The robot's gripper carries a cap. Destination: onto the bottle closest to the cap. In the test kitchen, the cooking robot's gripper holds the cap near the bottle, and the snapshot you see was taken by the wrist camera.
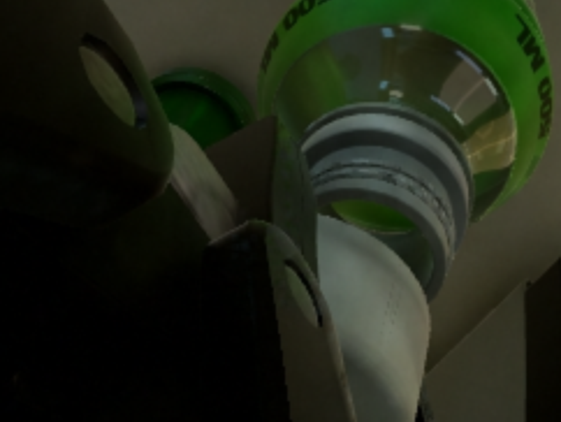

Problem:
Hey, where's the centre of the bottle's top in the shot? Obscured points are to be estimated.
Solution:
[361, 261]
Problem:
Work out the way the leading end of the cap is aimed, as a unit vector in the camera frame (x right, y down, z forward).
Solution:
[0.21, -0.63, 0.75]
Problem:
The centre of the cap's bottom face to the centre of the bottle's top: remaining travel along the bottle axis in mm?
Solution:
18 mm
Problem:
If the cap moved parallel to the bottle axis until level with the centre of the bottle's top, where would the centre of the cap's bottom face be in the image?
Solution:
[338, 225]
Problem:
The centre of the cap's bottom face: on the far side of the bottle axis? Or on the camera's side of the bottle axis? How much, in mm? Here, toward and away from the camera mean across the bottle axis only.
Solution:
Camera's side, 5 mm
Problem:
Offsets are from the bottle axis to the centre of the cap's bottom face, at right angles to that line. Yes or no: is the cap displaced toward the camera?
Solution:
Yes
